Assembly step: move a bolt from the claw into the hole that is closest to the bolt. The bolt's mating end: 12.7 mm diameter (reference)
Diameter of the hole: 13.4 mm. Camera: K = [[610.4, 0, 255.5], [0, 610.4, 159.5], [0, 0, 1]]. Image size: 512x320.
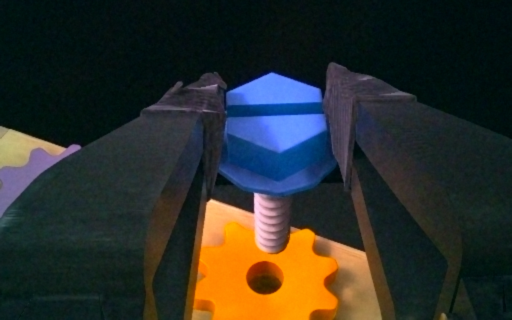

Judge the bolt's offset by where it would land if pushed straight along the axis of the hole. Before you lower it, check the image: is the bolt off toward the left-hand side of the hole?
No
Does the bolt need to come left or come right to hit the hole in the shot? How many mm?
Left, 1.9 mm
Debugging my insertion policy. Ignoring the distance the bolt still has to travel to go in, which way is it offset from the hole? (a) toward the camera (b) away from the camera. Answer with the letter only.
a
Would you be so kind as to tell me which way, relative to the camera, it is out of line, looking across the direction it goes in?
Toward the camera
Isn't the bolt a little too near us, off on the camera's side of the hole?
Yes
